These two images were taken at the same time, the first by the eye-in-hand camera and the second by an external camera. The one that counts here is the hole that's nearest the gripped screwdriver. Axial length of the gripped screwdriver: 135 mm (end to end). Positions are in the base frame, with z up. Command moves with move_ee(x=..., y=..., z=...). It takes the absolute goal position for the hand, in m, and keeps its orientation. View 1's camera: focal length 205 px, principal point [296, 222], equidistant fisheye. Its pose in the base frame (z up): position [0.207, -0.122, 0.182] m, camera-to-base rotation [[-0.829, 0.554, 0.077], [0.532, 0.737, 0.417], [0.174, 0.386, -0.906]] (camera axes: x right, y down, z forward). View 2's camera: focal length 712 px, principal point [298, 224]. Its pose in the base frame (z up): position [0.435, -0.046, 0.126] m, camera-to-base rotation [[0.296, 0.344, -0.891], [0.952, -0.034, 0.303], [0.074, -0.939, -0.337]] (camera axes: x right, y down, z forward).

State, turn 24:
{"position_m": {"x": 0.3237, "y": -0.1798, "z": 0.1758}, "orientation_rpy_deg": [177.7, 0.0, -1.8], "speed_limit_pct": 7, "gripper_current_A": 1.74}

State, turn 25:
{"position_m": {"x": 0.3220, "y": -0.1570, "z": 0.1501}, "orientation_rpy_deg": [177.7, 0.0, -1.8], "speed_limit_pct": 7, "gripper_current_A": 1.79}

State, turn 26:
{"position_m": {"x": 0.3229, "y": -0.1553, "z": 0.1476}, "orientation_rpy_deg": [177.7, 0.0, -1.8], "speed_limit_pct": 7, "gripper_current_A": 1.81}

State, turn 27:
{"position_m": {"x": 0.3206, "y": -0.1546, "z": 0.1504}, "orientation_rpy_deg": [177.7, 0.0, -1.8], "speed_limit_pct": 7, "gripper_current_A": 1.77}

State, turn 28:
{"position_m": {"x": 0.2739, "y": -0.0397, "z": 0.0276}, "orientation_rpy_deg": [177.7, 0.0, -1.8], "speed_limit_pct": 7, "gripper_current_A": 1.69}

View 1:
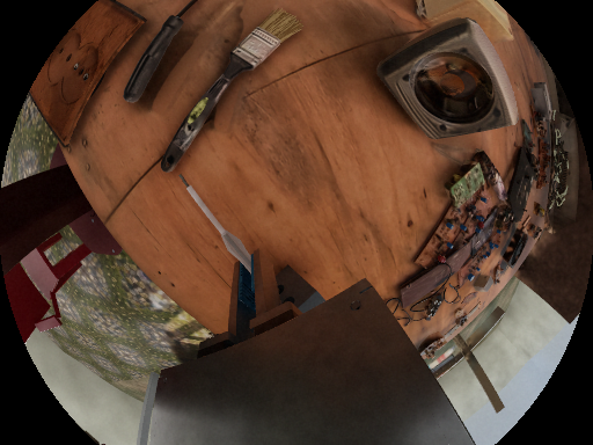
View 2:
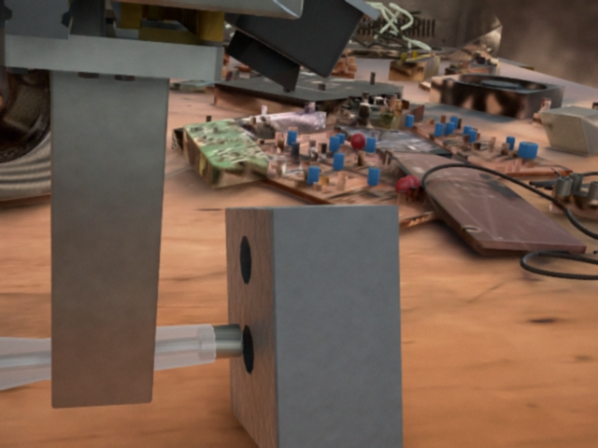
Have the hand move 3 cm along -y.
move_ee(x=0.2739, y=-0.0697, z=0.0276)
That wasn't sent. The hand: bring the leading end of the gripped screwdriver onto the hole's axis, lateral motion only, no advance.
move_ee(x=0.2720, y=-0.0397, z=0.0235)
